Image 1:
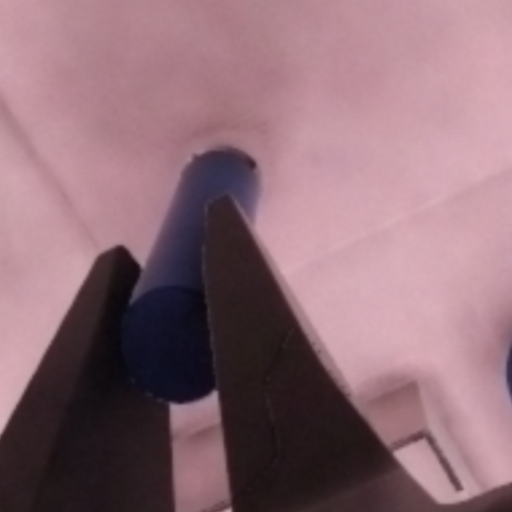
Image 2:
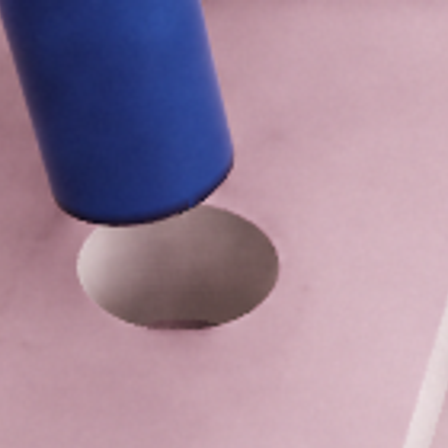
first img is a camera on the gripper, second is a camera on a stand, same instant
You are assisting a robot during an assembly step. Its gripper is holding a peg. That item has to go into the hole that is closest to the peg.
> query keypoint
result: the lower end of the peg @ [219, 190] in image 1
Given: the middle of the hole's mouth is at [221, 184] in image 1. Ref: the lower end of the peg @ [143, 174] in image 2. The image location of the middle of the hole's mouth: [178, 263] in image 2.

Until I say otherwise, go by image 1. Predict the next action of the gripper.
Tilt the peg's tail end 6 degrees right and 10 degrees to the far side, pivoting on its leading end. Move the peg 3.7 mm to the far side. Then guide it straight in.
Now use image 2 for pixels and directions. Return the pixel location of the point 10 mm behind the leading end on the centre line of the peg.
[117, 73]
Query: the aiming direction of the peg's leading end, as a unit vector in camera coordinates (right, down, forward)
[0.16, 0.70, 0.70]
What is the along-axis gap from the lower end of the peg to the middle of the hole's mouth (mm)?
7.7 mm
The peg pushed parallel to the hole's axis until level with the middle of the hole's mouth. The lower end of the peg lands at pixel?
[145, 245]
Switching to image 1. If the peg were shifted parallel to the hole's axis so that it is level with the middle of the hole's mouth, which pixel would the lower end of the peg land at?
[220, 167]
